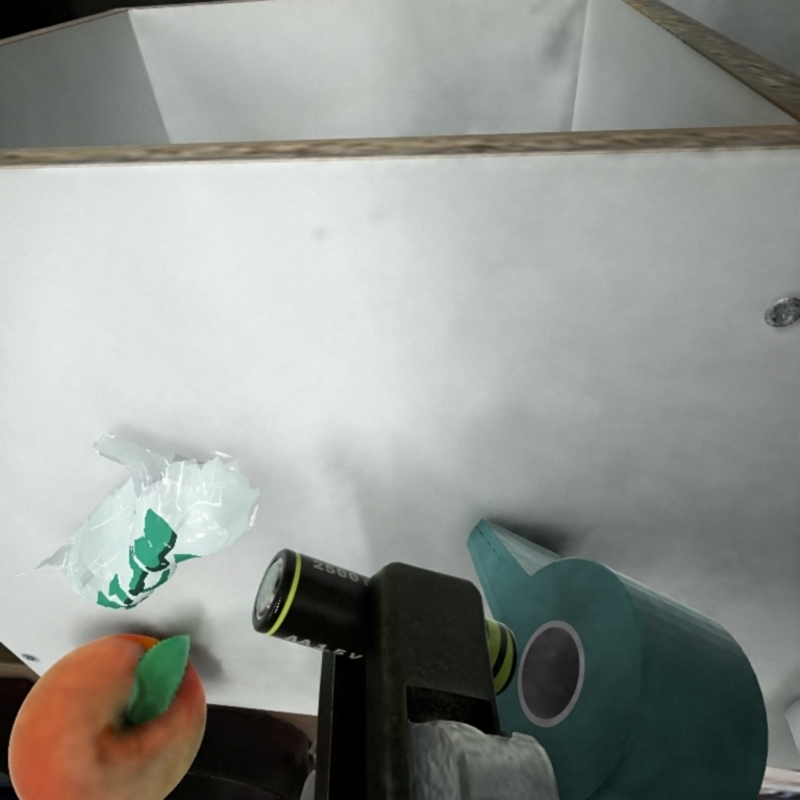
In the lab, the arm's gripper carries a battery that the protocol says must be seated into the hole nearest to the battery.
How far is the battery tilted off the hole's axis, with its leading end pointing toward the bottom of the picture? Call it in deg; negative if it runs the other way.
-3
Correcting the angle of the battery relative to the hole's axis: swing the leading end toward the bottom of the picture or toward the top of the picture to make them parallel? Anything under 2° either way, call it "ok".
down
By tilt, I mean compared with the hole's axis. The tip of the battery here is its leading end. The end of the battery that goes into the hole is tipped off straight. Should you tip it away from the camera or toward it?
toward
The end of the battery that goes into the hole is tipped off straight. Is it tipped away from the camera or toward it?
away
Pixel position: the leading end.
[500, 661]
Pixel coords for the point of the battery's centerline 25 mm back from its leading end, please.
[395, 628]
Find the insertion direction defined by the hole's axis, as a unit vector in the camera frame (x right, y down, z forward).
[0.86, 0.45, 0.25]
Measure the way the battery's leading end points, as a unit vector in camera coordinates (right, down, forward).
[0.85, 0.41, 0.34]
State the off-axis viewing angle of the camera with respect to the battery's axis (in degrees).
52
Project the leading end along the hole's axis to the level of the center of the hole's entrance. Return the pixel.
[548, 681]
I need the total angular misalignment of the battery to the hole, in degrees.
5
